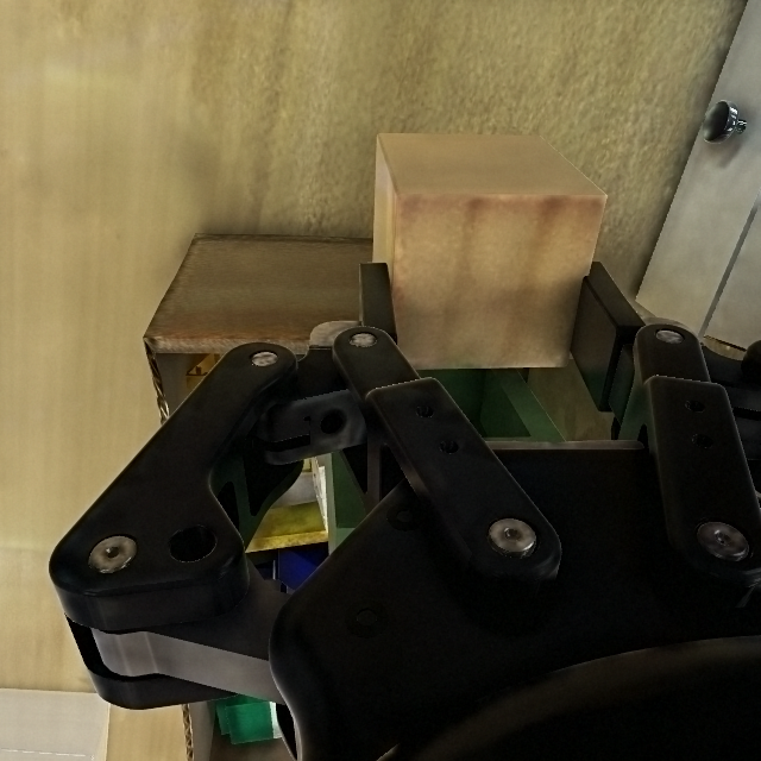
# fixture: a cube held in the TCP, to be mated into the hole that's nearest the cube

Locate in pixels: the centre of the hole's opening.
(434, 395)
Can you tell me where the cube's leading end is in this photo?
(460, 320)
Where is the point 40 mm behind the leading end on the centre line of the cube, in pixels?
(476, 184)
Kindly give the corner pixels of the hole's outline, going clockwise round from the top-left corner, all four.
(354, 362), (487, 362), (531, 436), (367, 438)
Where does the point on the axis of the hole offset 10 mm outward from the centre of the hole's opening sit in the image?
(437, 368)
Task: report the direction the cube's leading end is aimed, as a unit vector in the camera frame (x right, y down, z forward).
[-0.04, 0.83, 0.56]
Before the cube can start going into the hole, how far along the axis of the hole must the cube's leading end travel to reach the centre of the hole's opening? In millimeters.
30.7 mm
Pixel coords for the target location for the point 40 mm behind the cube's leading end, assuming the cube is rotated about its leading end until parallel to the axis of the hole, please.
(475, 178)
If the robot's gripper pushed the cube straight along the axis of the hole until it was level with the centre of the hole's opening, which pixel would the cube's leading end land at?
(449, 413)
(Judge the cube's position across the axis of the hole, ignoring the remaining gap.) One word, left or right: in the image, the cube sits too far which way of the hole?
right
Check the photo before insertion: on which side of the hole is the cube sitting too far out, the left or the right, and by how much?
The right, 5.4 mm
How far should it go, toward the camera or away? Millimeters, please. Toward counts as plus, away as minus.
-10.8 mm
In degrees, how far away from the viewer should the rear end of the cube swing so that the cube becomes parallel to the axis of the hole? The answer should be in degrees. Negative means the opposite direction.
+9
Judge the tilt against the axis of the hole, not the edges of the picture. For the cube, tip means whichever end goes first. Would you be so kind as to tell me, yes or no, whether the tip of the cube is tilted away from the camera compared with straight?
Yes
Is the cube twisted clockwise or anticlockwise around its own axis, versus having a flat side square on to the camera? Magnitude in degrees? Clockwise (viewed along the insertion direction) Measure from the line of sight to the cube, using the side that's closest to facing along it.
Anticlockwise, 14°
